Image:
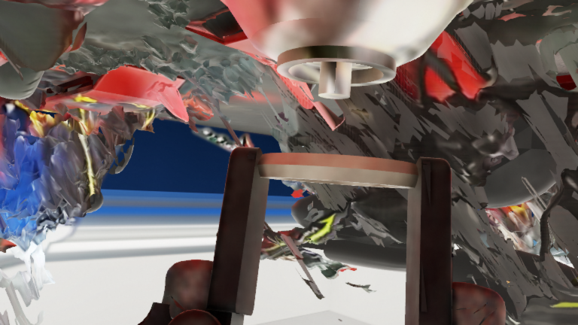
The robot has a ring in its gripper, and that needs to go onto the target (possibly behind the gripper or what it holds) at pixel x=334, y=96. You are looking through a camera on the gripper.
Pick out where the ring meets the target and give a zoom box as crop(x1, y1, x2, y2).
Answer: crop(220, 20, 440, 240)
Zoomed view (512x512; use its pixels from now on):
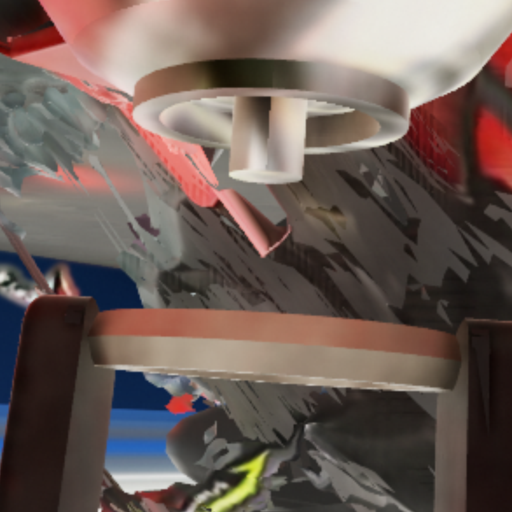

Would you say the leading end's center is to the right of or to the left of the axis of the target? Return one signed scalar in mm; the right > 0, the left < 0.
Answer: 2.0

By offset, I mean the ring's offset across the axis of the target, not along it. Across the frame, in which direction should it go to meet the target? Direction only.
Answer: left

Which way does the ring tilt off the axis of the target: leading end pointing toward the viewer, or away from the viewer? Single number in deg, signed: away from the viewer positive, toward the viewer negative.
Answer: 1
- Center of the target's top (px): (265, 176)
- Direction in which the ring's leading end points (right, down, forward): [0.07, -1.00, 0.06]
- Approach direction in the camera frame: [0.07, -1.00, 0.04]
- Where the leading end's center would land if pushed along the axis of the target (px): (284, 176)
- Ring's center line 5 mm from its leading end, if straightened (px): (271, 373)
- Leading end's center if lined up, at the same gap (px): (255, 326)
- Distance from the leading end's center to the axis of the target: 2.1 mm
